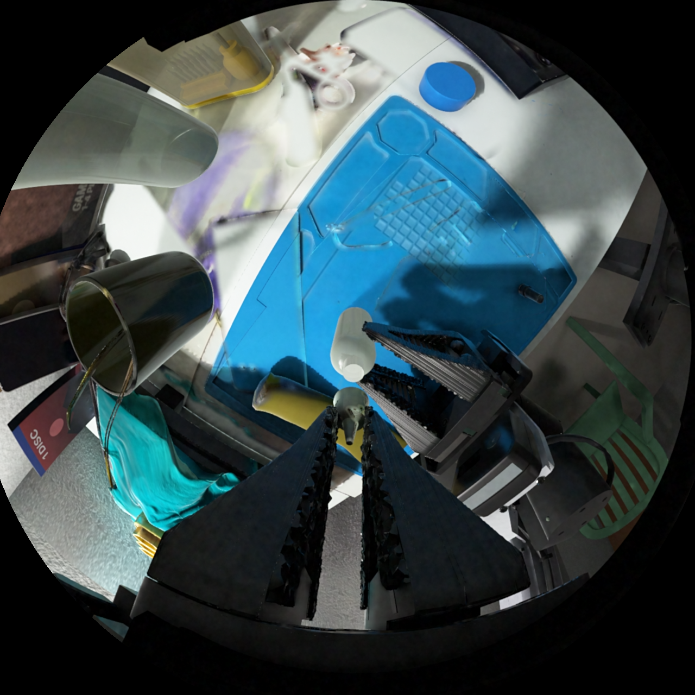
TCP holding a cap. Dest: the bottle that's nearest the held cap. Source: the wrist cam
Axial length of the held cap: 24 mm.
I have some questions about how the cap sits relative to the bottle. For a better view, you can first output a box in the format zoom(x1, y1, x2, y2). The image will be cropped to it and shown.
zoom(270, 320, 400, 450)
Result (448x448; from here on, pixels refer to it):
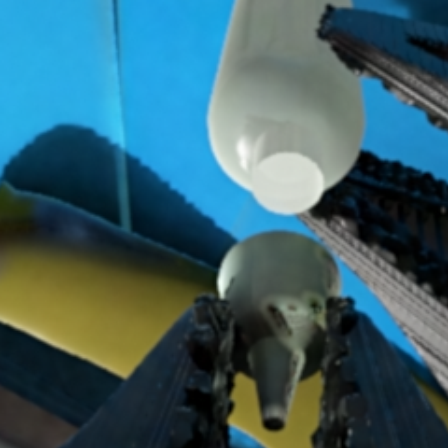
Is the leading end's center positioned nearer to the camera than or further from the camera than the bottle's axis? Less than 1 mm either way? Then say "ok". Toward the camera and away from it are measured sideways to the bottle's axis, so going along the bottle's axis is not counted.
nearer
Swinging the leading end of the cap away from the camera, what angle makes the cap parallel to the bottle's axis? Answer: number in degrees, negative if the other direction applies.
+1
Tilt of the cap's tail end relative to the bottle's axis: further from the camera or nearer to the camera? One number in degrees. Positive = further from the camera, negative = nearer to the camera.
+1
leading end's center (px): (280, 278)
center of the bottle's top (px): (287, 184)
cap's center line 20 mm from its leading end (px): (274, 397)
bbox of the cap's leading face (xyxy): [220, 229, 341, 324]
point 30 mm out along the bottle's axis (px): (281, 313)
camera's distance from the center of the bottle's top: 13.2 cm
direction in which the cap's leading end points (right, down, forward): [0.05, -0.45, 0.89]
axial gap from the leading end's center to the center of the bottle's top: 26.8 mm
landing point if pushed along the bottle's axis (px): (286, 167)
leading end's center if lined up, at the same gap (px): (281, 297)
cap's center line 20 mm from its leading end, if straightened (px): (274, 395)
